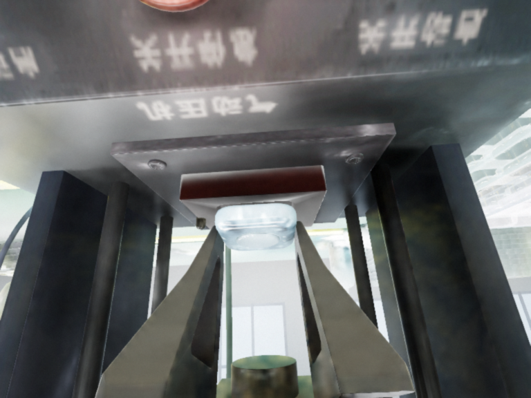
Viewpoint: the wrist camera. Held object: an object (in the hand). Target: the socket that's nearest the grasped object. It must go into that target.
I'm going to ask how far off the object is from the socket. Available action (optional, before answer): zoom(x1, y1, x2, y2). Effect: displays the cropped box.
zoom(90, 10, 370, 290)
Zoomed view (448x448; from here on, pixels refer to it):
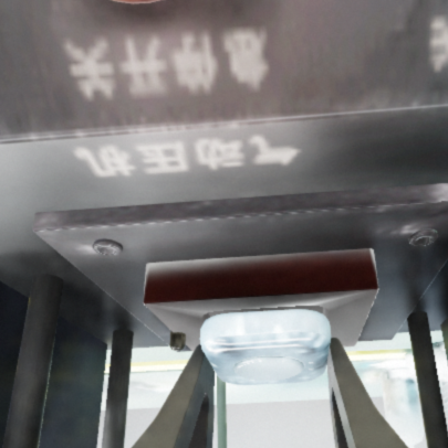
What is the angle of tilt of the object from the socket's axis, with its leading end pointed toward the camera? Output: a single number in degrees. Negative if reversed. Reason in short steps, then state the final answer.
Leading end at (268, 338)
10 mm back along its center line: (269, 367)
If it were straight, that would be at (269, 368)
The difference has a component of 0.8 px toward the camera
At about 0.66 px/mm, that's 0.8 / 0.66 = 1.2 mm
Its rear end leans asin(1.2 / 10) = 7° that way, so its leading end points away from the camera
So: -7
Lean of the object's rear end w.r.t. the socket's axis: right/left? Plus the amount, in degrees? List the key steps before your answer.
Leading end at (268, 338)
10 mm back along its center line: (269, 367)
If it were straight, that would be at (269, 368)
The difference has a component of 0.2 px left
At about 3.11 px/mm, that's 0.2 / 3.11 = 0.1 mm
Its rear end leans asin(0.1 / 10) = 1° that way, so its leading end points right
So: 1 degree left
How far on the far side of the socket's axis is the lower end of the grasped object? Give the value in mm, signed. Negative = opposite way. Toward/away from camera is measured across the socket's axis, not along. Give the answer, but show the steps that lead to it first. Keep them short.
Leading end at (268, 338), socket at (269, 329)
Gap along the axis ≈ 13.5 mm
Pushed straight in, it lands at (266, 300)
Its miss has a component of 28.7 px toward the camera
Scale that way ≈ 0.85 px/mm
Offset = 28.7 / 0.85 = 33.8 mm
So: -33.8
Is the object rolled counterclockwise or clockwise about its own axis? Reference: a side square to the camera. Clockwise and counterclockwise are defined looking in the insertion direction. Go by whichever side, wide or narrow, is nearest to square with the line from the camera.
counterclockwise
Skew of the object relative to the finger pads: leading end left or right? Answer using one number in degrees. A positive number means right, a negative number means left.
0
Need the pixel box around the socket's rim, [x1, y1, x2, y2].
[197, 304, 329, 348]
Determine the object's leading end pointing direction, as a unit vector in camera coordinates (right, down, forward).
[-0.04, -0.89, 0.46]
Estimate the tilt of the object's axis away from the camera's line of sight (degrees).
67
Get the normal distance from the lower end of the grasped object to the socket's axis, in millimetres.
33.6
